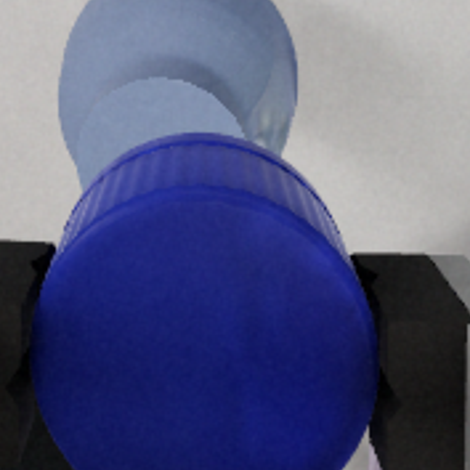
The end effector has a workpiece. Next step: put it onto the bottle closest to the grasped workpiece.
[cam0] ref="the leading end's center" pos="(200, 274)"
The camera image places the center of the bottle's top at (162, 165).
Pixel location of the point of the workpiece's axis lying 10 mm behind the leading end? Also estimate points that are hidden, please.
(200, 319)
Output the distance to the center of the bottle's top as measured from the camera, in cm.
12.7 cm
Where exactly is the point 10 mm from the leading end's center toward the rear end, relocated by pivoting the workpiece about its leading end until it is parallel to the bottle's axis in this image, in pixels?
(200, 320)
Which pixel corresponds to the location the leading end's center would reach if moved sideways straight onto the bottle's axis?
(147, 257)
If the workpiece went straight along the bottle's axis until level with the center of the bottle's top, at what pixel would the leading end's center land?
(201, 177)
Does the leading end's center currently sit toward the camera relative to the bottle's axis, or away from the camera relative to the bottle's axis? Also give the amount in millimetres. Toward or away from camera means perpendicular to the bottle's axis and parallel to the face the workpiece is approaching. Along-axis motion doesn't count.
1.5 mm away
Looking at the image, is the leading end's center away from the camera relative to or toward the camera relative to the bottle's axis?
away
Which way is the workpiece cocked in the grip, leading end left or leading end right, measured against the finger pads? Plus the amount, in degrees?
0.6° right
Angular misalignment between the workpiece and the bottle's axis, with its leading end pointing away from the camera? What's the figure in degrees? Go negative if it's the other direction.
+1.0
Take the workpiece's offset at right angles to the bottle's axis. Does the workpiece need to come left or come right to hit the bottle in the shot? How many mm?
Left, 7.8 mm
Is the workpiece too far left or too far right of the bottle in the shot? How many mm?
Right, 7.8 mm
